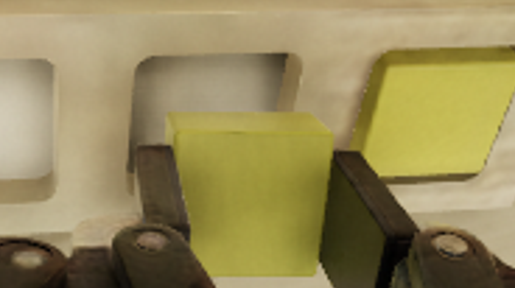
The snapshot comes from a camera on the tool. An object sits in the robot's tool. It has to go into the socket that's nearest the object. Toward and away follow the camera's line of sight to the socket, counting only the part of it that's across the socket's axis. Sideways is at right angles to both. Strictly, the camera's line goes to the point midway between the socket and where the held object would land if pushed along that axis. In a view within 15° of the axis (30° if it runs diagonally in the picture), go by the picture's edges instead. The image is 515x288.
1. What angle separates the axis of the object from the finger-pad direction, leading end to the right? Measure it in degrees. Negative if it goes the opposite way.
0
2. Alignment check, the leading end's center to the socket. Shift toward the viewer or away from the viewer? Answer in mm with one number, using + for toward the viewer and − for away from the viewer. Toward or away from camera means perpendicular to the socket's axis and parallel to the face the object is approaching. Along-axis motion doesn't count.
8
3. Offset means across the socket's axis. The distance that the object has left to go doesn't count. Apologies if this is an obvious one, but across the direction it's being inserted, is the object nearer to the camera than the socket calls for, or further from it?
further
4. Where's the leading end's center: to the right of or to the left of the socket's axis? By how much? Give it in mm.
0 mm
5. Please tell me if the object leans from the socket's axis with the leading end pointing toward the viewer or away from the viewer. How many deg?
away, 19°
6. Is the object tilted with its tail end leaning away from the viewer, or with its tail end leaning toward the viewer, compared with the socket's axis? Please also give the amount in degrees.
toward, 19°
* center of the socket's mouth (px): (210, 129)
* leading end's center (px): (233, 180)
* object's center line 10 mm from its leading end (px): (242, 196)
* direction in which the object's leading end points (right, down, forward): [-0.05, -0.37, 0.93]
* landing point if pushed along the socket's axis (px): (223, 156)
